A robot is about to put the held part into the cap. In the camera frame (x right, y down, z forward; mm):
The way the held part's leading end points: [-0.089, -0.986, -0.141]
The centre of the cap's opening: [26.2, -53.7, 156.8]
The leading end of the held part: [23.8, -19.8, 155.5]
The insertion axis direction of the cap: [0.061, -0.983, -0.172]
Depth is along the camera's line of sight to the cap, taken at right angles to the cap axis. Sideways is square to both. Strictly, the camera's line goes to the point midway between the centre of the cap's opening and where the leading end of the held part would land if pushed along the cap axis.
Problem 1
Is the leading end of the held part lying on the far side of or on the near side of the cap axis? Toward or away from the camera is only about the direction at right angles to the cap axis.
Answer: Near side

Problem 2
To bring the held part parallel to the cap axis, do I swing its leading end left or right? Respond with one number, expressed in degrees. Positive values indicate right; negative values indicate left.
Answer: +9

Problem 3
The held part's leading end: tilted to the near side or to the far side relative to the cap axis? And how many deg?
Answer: 0°

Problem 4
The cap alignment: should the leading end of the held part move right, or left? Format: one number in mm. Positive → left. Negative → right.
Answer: +1
